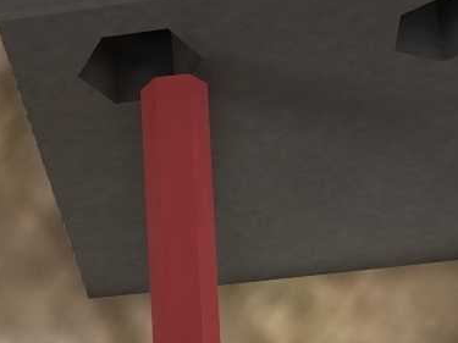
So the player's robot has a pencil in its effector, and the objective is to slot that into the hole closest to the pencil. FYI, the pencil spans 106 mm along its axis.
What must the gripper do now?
Tilt the pencil's back end 10° to the near side, pivoting on its leading end. Move the pencil 2.9 mm left. Then guide it straight in.
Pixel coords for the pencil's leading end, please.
(173, 86)
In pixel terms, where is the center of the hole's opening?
(140, 67)
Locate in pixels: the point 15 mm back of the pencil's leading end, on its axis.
(182, 251)
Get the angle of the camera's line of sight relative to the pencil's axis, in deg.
68°
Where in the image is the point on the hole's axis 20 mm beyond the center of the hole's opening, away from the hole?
(154, 273)
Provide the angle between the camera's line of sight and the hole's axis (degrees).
57°
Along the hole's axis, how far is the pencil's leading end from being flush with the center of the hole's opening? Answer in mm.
2.2 mm
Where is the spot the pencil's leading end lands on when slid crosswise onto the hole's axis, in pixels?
(141, 89)
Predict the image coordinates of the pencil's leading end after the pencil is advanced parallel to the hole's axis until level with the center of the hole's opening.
(172, 65)
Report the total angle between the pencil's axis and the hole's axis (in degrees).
10°
